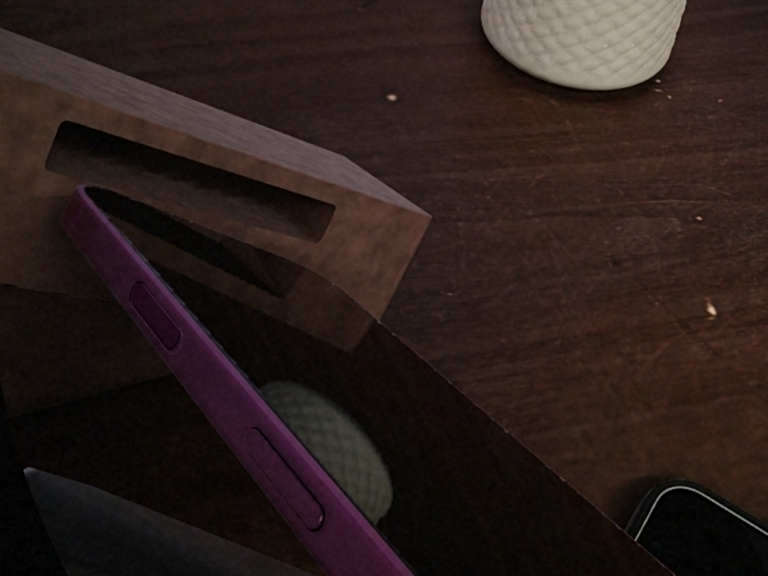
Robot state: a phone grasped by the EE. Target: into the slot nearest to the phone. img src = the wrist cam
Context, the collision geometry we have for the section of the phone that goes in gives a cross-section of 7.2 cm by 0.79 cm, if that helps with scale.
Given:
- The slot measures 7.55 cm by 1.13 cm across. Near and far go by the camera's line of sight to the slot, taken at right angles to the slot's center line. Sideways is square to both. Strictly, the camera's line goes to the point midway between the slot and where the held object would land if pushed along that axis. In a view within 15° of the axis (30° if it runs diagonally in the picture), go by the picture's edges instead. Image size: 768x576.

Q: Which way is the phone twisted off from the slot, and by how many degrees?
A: Clockwise, 6°
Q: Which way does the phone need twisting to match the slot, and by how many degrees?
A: Counterclockwise, 6°
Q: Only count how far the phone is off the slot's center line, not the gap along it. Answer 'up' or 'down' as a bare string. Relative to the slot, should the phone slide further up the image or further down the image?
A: up
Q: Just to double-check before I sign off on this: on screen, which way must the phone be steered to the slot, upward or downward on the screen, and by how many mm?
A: Upward, 9.6 mm
